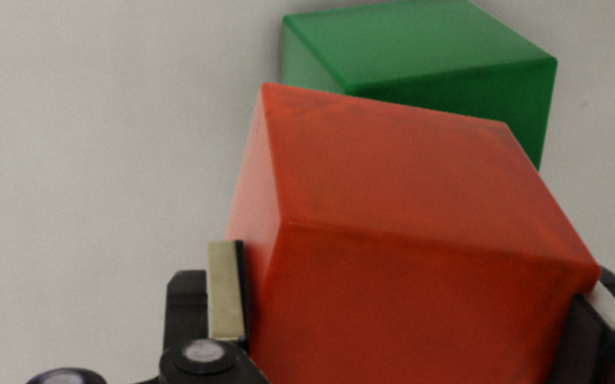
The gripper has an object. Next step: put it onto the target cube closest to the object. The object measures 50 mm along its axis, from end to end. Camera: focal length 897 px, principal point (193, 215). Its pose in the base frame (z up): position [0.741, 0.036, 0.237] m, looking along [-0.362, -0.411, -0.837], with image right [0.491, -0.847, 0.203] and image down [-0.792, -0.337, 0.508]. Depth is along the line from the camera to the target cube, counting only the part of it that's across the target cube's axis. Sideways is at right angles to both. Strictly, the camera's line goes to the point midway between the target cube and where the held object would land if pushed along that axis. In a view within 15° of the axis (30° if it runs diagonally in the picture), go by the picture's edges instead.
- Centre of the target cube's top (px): (445, 170)
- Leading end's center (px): (351, 206)
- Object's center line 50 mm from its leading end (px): (397, 371)
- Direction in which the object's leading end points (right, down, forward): [0.00, -0.53, 0.85]
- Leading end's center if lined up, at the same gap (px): (484, 211)
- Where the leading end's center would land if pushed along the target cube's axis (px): (321, 164)
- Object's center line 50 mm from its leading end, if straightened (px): (460, 362)

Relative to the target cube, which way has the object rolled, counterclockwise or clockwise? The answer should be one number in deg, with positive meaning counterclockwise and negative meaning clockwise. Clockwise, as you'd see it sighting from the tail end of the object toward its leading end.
-13.4

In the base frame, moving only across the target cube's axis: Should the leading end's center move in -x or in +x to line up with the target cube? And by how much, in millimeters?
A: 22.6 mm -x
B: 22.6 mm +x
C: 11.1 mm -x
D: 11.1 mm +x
D

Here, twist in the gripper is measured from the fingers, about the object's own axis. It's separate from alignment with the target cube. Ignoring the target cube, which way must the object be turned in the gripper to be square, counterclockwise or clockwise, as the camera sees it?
It must be turned counterclockwise in the gripper.

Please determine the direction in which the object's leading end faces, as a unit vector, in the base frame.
[0.12, -0.17, -0.98]

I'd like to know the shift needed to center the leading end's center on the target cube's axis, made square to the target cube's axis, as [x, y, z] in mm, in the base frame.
[11.1, -29.1, 0.0]

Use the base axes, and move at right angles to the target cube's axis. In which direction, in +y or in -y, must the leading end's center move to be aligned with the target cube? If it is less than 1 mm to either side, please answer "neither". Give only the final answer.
-y

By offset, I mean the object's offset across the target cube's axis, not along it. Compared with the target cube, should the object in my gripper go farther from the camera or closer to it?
It should go farther from the camera.

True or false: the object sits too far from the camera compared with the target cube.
False

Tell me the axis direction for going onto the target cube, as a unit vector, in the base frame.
[0.00, 0.00, -1.00]

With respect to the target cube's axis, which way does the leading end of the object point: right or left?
Right

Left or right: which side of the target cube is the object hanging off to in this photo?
left

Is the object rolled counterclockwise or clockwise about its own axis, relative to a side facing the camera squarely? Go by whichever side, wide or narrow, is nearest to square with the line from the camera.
Clockwise
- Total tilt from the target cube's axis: 11.7 degrees
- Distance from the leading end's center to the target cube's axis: 31.2 mm
